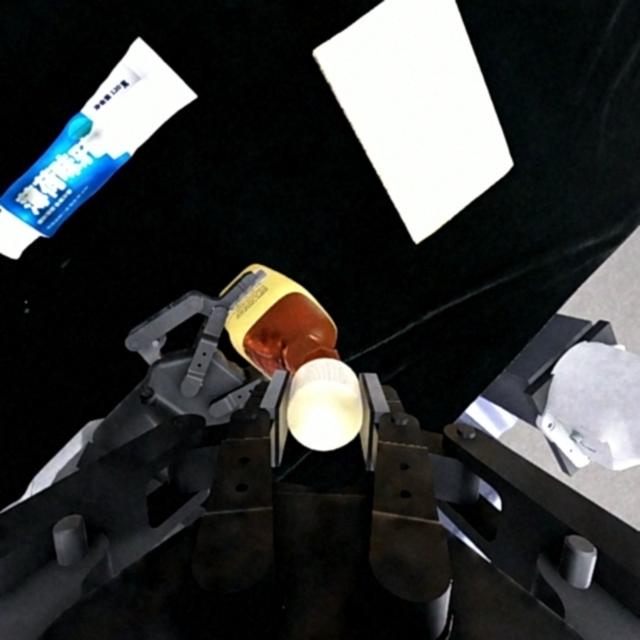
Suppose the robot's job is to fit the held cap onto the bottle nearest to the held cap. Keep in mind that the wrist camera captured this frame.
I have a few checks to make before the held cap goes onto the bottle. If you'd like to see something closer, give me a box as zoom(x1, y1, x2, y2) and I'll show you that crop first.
zoom(260, 290, 390, 420)
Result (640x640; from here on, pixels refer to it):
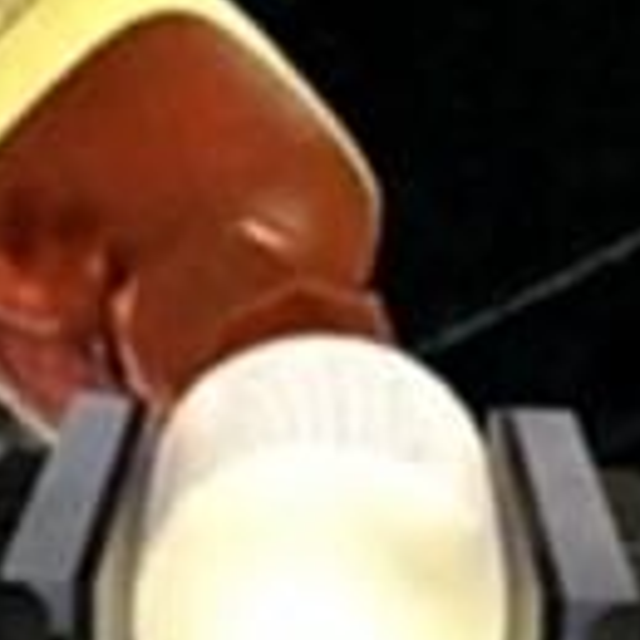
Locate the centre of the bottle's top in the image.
(298, 391)
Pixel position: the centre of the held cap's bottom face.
(324, 493)
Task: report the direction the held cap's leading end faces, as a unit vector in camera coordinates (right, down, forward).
[0.03, -0.23, 0.97]
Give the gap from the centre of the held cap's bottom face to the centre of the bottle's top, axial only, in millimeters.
19 mm
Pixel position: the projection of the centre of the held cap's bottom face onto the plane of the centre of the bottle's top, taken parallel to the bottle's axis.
(258, 417)
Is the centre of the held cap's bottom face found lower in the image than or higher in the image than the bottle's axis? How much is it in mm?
lower, 2 mm
